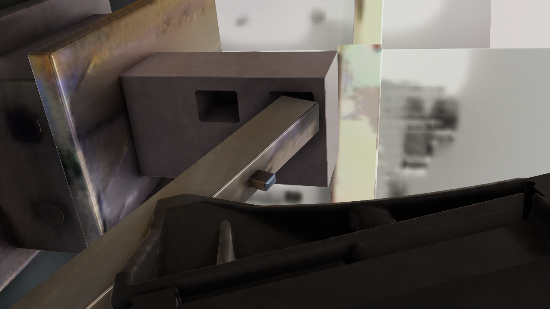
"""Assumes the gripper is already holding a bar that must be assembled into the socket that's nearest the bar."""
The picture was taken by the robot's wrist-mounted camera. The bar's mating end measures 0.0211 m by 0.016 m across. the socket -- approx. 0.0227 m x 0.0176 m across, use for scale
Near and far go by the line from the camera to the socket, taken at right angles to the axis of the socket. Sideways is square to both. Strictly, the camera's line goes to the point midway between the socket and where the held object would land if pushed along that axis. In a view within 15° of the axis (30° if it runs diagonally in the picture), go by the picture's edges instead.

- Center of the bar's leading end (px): (300, 112)
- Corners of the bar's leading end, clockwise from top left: (281, 94), (319, 101), (320, 131), (282, 122)
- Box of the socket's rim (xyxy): [268, 91, 314, 125]
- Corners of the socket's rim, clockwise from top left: (268, 91), (313, 92), (314, 125), (270, 123)
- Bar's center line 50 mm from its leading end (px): (244, 161)
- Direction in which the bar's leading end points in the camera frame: [0.51, -0.47, 0.72]
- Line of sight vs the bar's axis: 38.7 degrees
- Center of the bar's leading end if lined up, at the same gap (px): (290, 111)
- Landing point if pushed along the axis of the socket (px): (302, 109)
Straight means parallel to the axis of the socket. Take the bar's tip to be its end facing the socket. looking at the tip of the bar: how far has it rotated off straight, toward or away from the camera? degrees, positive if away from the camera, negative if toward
-11.6°
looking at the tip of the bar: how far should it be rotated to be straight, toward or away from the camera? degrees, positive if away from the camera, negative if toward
+11.6°
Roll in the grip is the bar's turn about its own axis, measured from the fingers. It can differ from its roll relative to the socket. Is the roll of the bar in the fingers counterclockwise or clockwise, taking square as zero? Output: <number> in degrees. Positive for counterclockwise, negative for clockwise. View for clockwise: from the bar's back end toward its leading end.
-7.3
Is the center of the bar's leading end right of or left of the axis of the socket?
Right
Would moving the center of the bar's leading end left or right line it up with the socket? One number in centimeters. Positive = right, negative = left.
-0.5
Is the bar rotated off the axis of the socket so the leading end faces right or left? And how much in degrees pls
Right, 13.4 degrees
